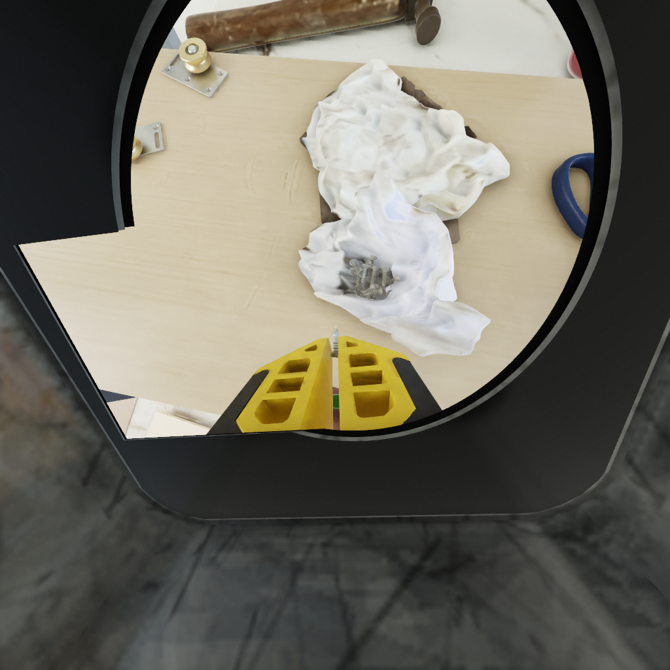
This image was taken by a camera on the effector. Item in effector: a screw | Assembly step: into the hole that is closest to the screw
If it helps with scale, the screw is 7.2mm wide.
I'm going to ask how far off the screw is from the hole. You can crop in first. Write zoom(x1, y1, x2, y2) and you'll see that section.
zoom(260, 300, 400, 440)
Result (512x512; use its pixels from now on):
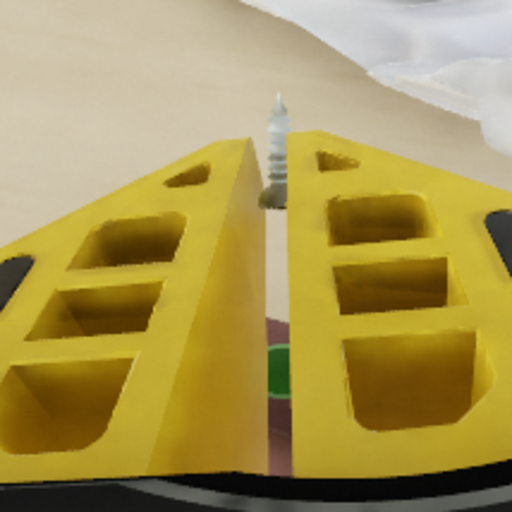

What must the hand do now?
Swing the screw's rear end 3° left and 11° toward the camera, pivoting on its leading end. Then guide it straight in.

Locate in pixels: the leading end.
[279, 206]

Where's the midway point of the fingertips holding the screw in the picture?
[275, 162]

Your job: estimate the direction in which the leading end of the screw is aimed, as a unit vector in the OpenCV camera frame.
[0.01, 0.98, 0.19]

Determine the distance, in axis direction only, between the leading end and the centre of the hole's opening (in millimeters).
28.9 mm

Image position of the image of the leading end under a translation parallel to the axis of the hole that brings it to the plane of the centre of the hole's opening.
[288, 370]

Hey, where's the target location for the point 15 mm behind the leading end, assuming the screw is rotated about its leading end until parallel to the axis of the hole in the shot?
[274, 108]
